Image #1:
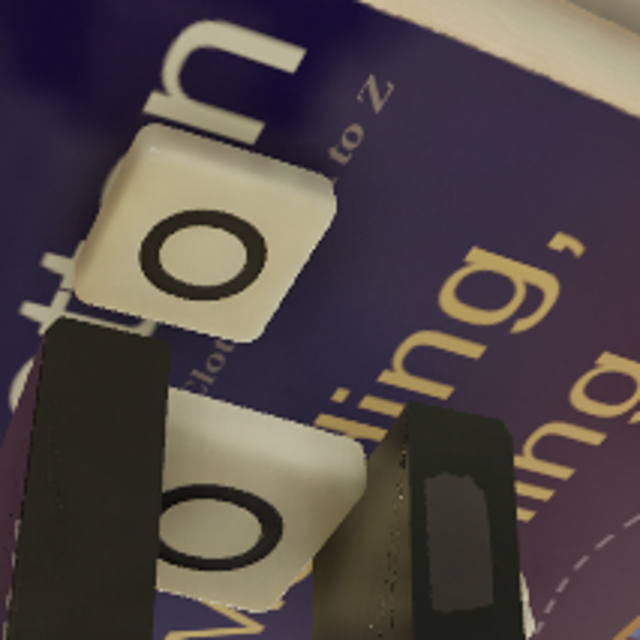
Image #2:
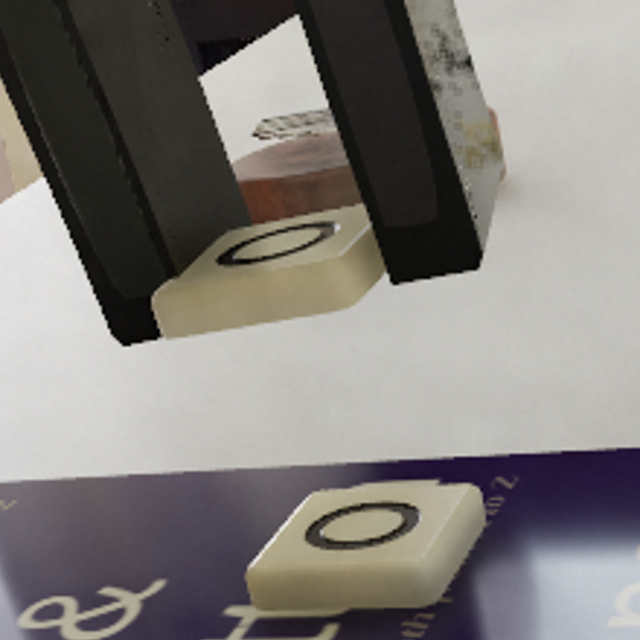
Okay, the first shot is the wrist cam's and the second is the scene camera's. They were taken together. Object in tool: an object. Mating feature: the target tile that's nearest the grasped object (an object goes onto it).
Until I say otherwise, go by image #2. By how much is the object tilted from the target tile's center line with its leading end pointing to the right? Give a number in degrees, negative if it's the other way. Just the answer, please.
4
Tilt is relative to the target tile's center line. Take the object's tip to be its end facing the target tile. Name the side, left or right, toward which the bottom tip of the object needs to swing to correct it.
left
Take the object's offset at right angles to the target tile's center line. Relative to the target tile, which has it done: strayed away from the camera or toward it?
toward
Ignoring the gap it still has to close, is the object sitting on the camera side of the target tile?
Yes
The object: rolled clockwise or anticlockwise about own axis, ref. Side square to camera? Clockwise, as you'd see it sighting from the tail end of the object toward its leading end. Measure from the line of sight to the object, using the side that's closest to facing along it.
clockwise
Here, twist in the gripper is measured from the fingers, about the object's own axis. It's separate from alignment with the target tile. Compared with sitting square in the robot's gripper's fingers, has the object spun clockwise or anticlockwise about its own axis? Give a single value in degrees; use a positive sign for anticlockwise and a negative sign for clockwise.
-5
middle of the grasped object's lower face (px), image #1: (208, 487)
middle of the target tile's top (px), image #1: (204, 255)
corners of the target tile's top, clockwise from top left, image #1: (145, 145), (346, 206), (254, 351), (68, 304)
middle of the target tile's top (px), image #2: (363, 524)
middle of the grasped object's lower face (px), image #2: (291, 289)
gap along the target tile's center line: 25.3 mm
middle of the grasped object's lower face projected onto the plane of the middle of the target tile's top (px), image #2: (347, 539)
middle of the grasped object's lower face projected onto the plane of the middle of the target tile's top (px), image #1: (184, 278)
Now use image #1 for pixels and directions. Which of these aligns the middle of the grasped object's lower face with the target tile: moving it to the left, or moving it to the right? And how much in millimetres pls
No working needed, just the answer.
2.0 mm right
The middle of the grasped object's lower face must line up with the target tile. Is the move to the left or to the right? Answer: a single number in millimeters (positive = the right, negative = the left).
2.0
